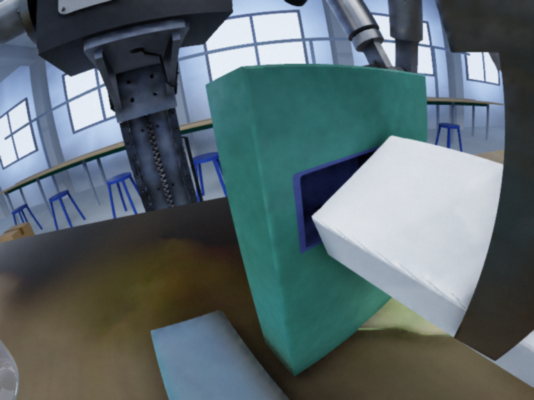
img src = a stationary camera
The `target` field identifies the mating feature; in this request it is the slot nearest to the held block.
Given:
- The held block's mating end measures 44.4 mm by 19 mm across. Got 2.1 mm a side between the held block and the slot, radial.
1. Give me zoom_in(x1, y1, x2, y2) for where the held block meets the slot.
zoom_in(234, 80, 534, 380)
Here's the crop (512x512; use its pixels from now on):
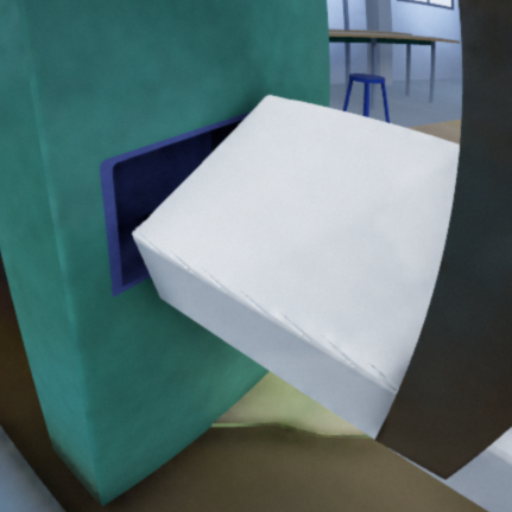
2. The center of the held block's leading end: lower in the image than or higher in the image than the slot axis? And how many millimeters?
higher, 0.1 mm
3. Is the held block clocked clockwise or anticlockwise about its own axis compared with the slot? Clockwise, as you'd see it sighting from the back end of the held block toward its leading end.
anticlockwise
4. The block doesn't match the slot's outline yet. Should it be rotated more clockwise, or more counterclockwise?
It should be rotated more clockwise.
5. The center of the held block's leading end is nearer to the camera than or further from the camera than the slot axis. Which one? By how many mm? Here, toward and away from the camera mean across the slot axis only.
nearer, 0.6 mm
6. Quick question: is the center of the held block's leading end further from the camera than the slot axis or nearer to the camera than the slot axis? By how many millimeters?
nearer, 0.6 mm
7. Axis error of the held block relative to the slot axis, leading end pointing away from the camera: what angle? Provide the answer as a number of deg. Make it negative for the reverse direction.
-3
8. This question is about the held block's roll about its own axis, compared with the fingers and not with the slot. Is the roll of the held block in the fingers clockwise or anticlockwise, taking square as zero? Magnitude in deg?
anticlockwise, 1°
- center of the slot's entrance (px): (210, 187)
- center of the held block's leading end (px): (217, 188)
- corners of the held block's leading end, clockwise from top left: (264, 90), (275, 159), (157, 296), (128, 231)
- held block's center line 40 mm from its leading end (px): (411, 268)
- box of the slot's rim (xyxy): [111, 109, 272, 286]
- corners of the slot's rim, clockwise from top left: (111, 164), (272, 109), (269, 201), (122, 286)
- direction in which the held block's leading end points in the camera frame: [-0.55, -0.32, 0.78]
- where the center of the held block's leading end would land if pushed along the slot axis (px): (209, 186)
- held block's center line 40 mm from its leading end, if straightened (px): (414, 257)
